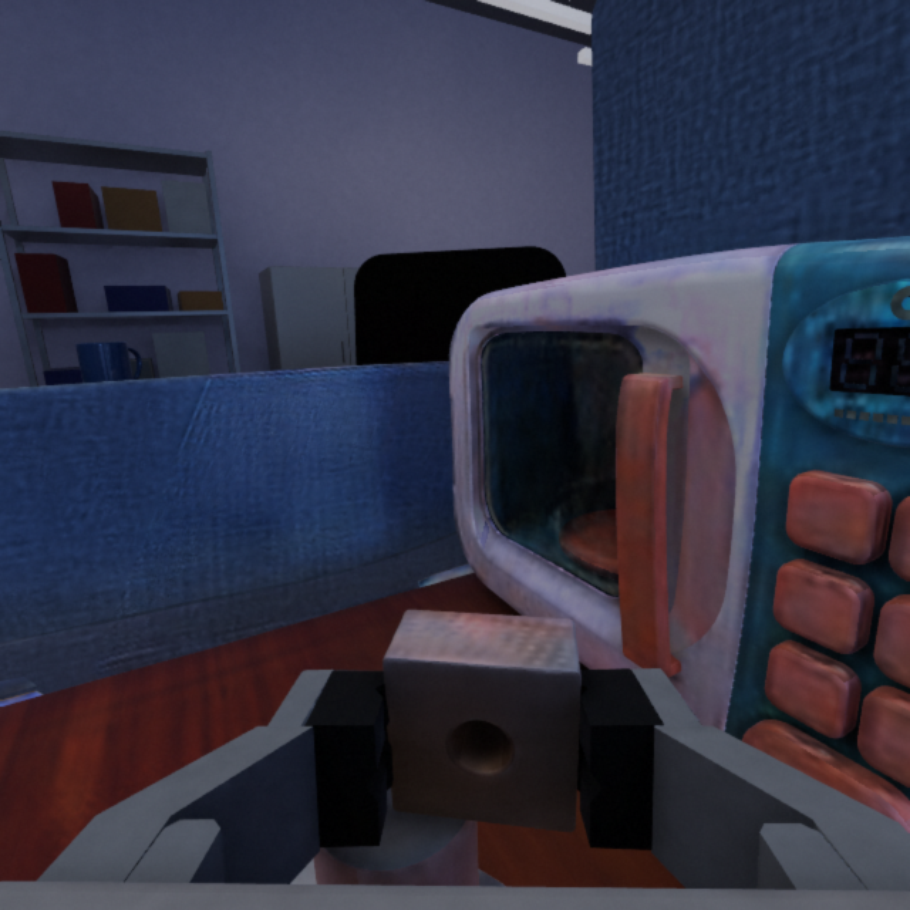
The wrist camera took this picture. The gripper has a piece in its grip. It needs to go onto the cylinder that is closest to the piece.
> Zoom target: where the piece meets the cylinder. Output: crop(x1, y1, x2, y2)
crop(300, 380, 830, 910)
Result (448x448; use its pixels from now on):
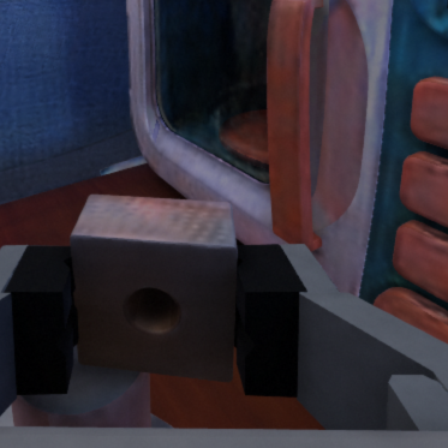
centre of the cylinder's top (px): [78, 343]
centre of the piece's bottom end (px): [156, 342]
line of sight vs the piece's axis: 44°
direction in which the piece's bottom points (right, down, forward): [0.03, 0.97, 0.24]
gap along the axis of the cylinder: 1 mm
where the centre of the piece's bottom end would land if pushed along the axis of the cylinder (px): [156, 345]
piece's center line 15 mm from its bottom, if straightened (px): [155, 280]
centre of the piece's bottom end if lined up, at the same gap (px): [78, 341]
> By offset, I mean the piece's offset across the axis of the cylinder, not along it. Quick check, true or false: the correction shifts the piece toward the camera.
False
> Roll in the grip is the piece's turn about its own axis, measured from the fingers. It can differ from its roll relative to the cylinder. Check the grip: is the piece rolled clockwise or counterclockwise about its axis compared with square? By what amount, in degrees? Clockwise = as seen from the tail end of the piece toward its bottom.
clockwise, 7°
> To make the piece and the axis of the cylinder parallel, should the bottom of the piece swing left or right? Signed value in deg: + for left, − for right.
0
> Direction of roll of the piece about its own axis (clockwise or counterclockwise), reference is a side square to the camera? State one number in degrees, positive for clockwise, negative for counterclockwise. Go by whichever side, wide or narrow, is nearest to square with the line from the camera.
6
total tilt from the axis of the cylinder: 1°
